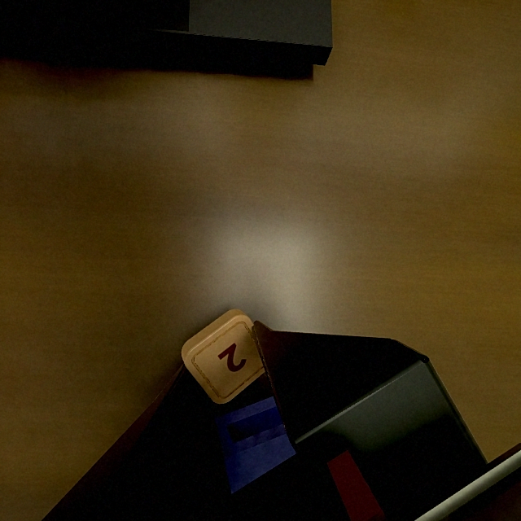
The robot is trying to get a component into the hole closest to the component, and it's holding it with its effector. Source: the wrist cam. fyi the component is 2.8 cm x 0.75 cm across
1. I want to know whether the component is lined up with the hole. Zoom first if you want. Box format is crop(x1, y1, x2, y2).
crop(180, 250, 380, 450)
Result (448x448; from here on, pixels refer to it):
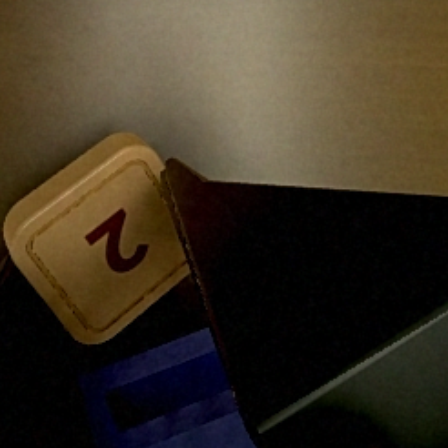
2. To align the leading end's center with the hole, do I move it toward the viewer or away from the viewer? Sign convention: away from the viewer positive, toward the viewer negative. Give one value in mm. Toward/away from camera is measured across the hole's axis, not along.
-8.3
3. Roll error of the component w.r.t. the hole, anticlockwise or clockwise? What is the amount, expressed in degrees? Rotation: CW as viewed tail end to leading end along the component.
anticlockwise, 13.3 degrees
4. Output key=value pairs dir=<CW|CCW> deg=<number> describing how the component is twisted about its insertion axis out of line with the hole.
dir=CCW deg=13.3
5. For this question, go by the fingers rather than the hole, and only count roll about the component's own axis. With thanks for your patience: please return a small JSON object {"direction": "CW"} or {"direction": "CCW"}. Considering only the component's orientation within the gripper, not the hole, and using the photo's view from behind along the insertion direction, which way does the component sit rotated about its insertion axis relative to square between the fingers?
{"direction": "CCW"}
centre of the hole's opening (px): (188,382)
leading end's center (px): (148,291)
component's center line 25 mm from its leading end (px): (77,190)
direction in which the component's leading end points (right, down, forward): [0.45, 0.82, 0.35]
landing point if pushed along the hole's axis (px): (167,351)
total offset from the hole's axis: 8.5 mm
